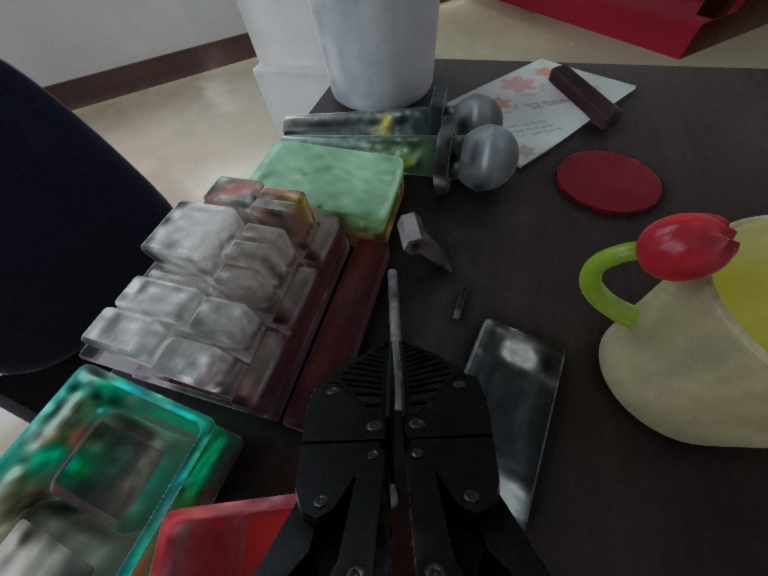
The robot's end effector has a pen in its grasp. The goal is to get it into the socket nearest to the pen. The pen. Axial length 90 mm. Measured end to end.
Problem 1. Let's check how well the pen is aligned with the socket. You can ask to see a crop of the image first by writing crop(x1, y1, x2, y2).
crop(320, 210, 430, 320)
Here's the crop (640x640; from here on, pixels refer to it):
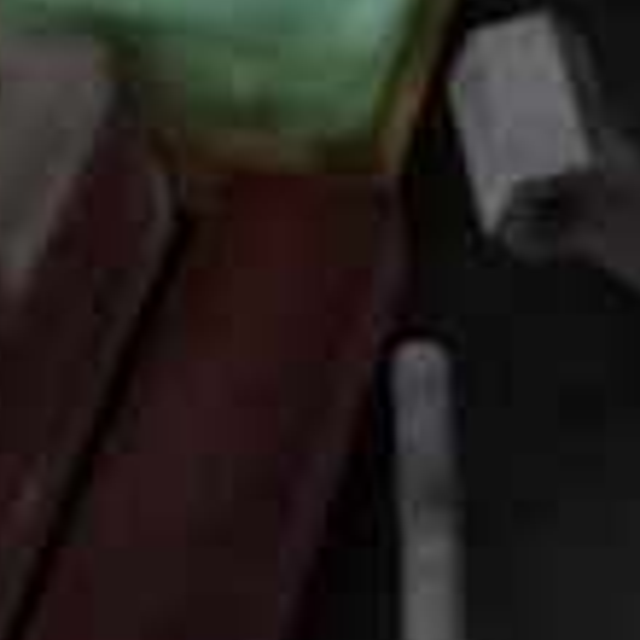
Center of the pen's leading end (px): (420, 355)
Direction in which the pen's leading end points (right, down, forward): [-0.03, -0.84, 0.55]
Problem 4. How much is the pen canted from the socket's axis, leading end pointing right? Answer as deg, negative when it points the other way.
7
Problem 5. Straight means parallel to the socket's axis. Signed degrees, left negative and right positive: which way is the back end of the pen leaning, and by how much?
-7°
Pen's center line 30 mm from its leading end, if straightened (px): (468, 574)
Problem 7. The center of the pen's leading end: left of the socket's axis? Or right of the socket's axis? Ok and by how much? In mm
Left, 20 mm
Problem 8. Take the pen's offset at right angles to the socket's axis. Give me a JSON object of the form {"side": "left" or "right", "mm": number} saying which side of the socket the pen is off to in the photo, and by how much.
{"side": "left", "mm": 20}
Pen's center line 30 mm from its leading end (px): (432, 575)
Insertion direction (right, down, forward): [-0.16, -0.84, 0.52]
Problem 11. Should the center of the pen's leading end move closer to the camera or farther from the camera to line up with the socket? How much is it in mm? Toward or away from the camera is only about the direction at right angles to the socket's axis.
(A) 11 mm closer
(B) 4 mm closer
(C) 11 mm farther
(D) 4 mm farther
B
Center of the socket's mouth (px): (560, 215)
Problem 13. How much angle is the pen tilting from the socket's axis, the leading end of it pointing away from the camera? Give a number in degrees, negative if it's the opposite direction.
3
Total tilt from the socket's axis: 8°
